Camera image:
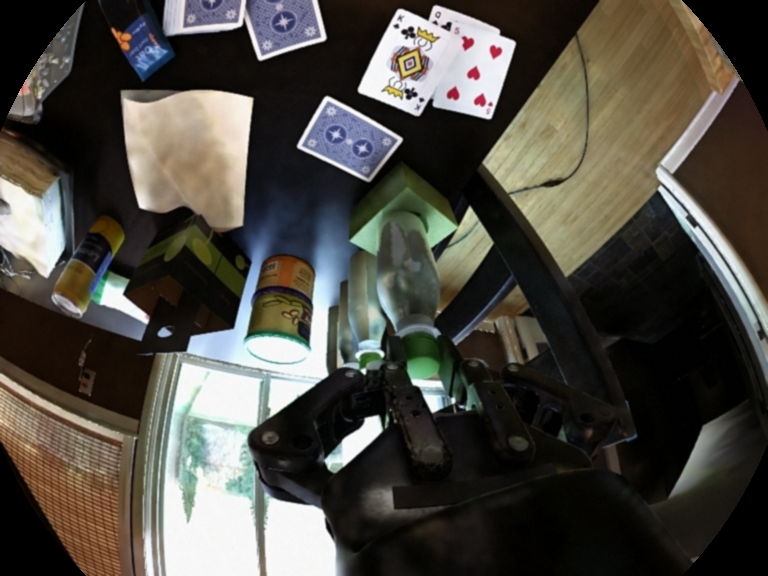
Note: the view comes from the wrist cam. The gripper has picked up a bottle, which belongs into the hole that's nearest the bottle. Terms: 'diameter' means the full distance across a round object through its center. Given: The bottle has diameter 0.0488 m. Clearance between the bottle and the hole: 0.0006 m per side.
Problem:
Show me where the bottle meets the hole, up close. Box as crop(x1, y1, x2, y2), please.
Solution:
crop(270, 180, 560, 470)
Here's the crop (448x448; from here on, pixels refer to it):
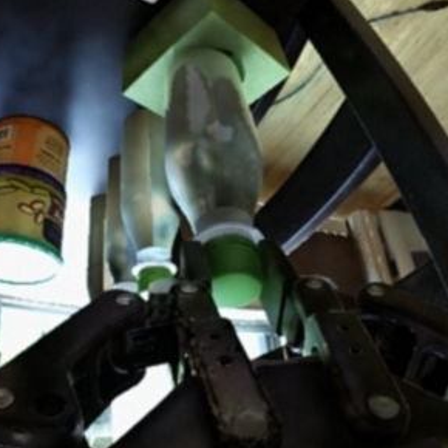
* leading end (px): (202, 82)
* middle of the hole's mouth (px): (208, 76)
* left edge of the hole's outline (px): (171, 83)
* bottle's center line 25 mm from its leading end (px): (205, 101)
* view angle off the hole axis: 42 degrees
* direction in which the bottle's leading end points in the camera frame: [-0.02, -0.62, 0.78]
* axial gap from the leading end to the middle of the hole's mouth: 7 mm
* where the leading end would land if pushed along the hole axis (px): (201, 75)
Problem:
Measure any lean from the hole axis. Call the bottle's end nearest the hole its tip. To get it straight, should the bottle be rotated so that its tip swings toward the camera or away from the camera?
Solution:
Toward the camera
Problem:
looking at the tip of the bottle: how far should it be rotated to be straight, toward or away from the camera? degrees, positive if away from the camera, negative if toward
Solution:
-14°
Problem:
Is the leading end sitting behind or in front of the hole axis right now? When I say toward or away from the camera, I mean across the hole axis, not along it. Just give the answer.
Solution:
in front
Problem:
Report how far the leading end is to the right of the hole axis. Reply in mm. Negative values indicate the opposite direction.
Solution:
-5
